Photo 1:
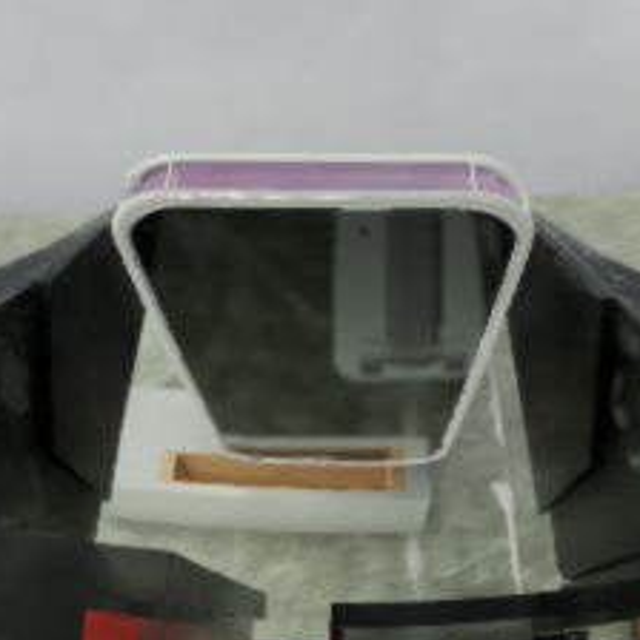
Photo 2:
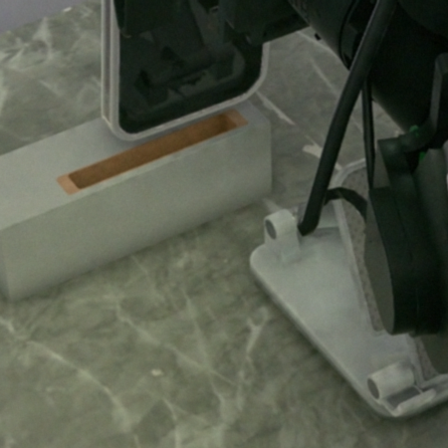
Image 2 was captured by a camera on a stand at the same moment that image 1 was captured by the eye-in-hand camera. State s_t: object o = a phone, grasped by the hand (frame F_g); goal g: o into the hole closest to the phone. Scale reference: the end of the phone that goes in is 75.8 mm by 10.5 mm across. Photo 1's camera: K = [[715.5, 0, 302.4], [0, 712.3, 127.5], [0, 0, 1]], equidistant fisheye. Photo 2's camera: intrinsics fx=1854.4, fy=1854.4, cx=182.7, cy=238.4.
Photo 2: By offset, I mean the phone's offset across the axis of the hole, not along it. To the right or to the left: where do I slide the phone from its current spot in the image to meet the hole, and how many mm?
To the left, 14 mm
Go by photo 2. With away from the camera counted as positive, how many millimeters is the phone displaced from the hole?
13 mm
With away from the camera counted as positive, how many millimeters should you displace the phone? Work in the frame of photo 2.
-13 mm
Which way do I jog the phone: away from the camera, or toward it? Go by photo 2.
toward
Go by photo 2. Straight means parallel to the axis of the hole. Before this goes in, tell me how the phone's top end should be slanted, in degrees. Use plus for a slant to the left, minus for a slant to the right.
+4.4°
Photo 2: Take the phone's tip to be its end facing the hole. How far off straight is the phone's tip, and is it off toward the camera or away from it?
4.3°, away from the camera
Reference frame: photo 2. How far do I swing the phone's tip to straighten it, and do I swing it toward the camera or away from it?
4.3°, toward the camera
